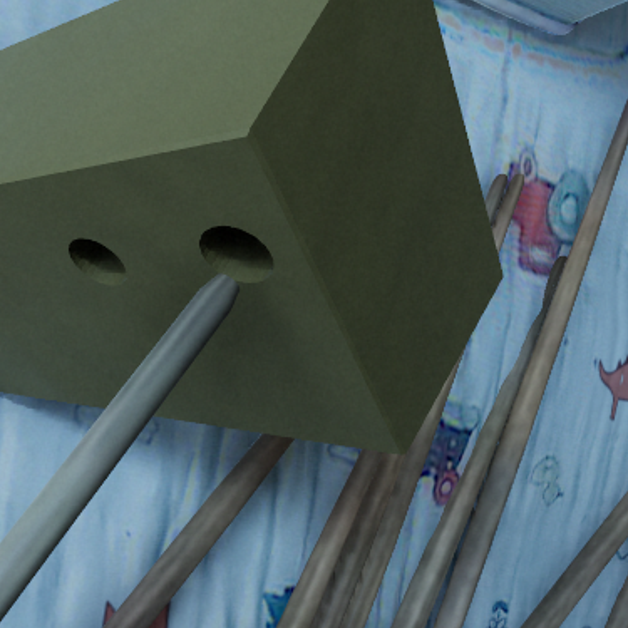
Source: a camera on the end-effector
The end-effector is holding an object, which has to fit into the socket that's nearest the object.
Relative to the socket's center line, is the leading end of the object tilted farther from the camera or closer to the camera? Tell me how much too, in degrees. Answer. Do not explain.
closer, 10°
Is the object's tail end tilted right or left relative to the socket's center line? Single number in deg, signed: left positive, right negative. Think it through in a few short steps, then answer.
Leading end at [228, 282]
30 mm back along its center line: [36, 533]
If it were straight, that would be at [67, 549]
The difference has a component of 35.5 px left
At about 10.63 px/mm, that's 35.5 / 10.63 = 3.3 mm
Its tail end leans asin(3.3 / 30) = 6° that way, so its leading end points right
Answer: 6
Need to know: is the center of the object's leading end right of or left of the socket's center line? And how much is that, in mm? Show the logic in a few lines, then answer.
Leading end at [228, 282], socket at [235, 255]
Gap along the axis ≈ 3.2 mm
Pushed straight in, it lands at [244, 255]
Its miss has a component of 7.9 px right
Scale that way ≈ 10.45 px/mm
Offset = 7.9 / 10.45 = 0.8 mm
Answer: right, 0.8 mm
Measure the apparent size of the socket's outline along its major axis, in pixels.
80 px
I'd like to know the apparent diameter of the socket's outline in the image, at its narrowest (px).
49 px
